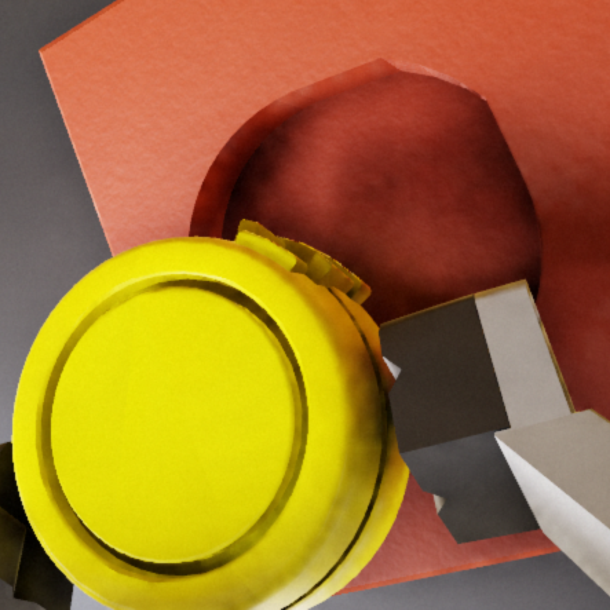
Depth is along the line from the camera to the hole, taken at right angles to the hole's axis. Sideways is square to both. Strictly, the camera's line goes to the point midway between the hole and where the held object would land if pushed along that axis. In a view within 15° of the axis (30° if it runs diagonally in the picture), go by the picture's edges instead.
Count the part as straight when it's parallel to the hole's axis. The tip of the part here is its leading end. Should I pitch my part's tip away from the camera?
No.
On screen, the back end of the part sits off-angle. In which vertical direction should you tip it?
Down
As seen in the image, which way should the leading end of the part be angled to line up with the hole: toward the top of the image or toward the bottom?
top
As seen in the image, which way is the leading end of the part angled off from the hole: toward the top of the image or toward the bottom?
bottom
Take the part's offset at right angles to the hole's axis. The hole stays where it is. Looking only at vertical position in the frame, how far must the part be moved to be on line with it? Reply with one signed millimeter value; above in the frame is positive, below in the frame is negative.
+14.3 mm
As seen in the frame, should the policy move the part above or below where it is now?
Above
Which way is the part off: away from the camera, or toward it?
away
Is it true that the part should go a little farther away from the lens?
No
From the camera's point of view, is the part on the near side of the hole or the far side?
The far side.
